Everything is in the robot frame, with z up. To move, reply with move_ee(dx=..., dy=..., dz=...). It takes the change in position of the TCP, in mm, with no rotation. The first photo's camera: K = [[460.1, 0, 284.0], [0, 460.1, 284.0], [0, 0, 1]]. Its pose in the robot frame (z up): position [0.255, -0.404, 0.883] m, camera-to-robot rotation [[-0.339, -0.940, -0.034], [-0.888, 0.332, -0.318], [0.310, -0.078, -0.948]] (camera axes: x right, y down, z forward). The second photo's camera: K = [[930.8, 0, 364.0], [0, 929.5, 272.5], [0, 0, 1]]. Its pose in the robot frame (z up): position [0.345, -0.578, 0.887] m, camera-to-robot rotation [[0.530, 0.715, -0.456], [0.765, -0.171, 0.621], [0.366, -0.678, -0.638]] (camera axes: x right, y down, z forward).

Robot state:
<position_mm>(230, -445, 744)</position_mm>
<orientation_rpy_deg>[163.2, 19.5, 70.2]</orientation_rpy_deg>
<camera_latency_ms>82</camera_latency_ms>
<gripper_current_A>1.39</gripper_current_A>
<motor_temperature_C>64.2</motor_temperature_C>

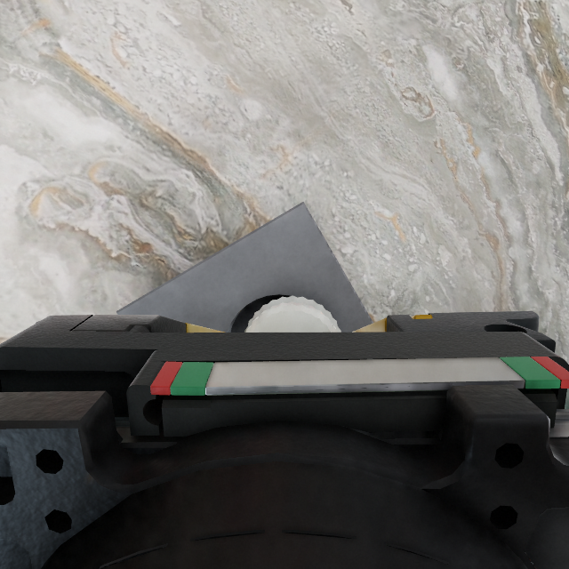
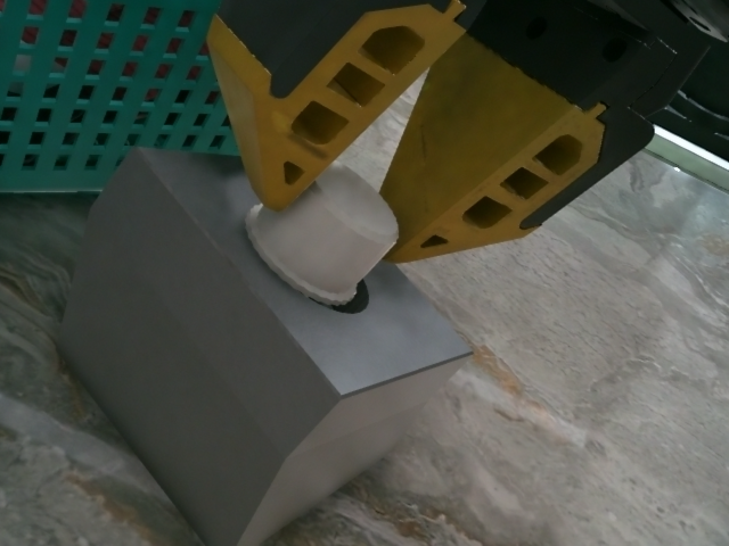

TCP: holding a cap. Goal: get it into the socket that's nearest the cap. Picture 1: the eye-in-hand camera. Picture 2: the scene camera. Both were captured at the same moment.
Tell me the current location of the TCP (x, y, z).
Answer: (230, -445, 744)

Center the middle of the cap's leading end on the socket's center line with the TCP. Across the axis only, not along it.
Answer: move_ee(dx=0, dy=4, dz=-2)
